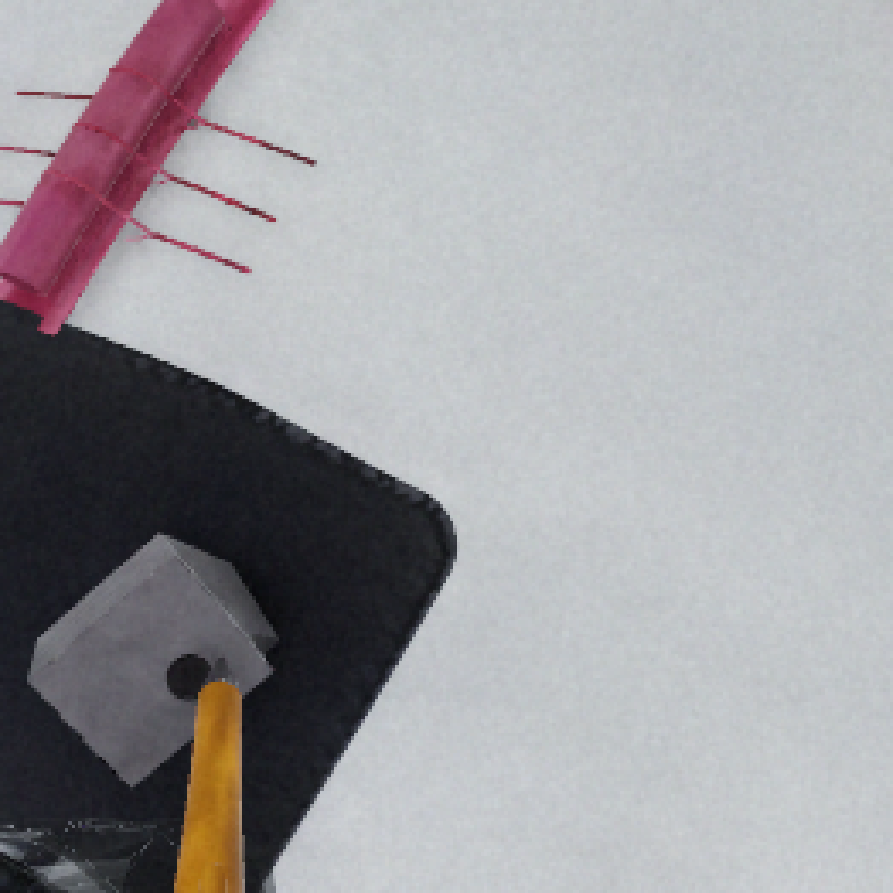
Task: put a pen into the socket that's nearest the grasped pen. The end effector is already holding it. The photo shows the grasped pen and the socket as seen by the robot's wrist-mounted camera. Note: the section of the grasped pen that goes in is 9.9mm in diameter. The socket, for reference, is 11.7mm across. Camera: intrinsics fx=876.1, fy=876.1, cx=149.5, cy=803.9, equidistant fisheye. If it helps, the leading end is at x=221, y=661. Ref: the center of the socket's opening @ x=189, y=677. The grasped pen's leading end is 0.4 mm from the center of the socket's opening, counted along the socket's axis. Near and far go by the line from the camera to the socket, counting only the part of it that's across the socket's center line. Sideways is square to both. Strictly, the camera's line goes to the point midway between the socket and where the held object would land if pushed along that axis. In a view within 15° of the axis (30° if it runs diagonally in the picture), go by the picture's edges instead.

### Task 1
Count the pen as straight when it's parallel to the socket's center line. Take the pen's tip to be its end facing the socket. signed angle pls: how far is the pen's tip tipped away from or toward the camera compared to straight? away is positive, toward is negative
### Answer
-9°

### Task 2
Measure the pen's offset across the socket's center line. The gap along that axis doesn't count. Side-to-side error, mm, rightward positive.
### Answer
8.8 mm

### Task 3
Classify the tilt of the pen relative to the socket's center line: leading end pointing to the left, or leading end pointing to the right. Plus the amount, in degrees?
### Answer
right, 14°
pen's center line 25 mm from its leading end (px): x=218, y=715
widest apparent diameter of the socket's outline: 48 px
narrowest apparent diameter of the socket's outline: 46 px
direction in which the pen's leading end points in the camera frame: [0.09, -0.61, 0.78]
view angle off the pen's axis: 29°
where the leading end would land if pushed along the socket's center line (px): x=221, y=660
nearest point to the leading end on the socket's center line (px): x=190, y=678
